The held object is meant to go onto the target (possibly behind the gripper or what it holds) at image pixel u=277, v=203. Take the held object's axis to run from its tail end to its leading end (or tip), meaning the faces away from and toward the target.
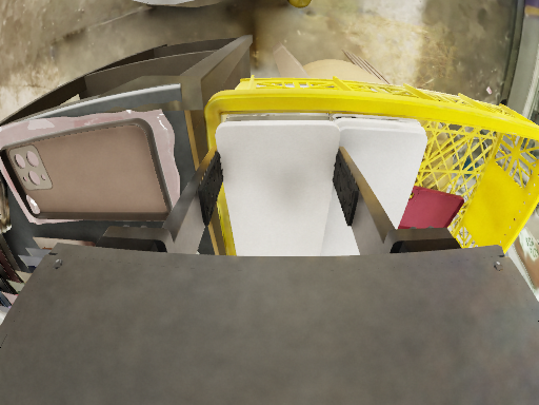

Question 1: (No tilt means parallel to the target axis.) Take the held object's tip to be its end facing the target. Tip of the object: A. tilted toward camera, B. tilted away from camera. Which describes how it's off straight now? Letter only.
A
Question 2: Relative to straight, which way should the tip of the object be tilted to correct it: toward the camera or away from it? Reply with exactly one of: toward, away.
away
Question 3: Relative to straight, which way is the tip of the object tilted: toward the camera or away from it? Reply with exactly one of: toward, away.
toward
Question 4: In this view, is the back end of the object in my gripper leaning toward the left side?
Yes
